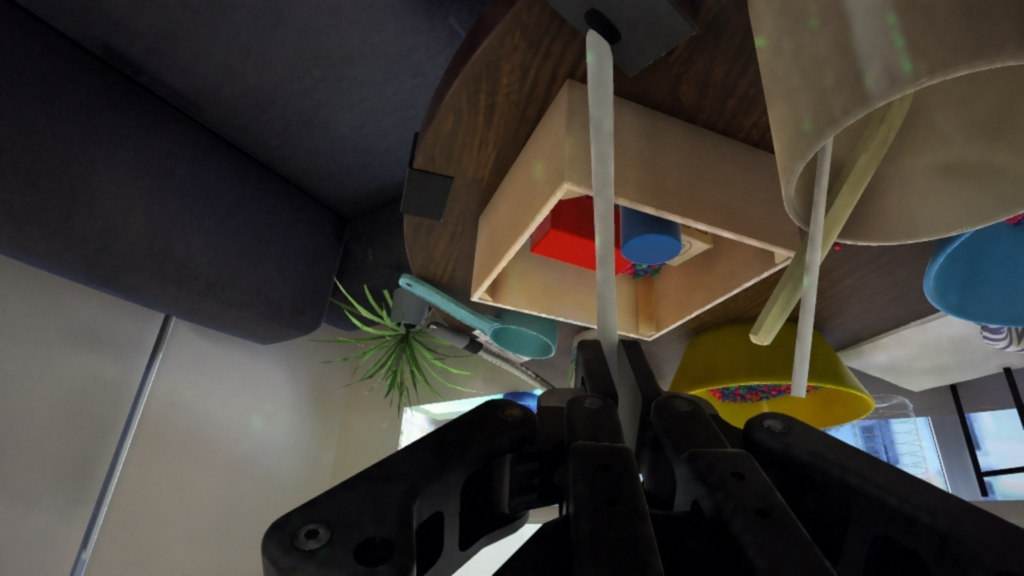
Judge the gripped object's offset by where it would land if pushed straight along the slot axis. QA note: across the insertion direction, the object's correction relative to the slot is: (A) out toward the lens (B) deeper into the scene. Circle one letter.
B

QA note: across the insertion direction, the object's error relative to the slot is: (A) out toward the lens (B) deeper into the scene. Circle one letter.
A

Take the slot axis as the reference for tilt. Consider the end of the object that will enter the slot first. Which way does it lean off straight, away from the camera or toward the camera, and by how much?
Toward the camera, 4.0°

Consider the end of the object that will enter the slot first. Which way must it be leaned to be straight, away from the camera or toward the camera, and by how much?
Away from the camera, 4.0°

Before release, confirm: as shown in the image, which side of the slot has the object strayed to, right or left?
Left

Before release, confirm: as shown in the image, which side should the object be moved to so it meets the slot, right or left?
Right

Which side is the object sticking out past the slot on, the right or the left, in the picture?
left
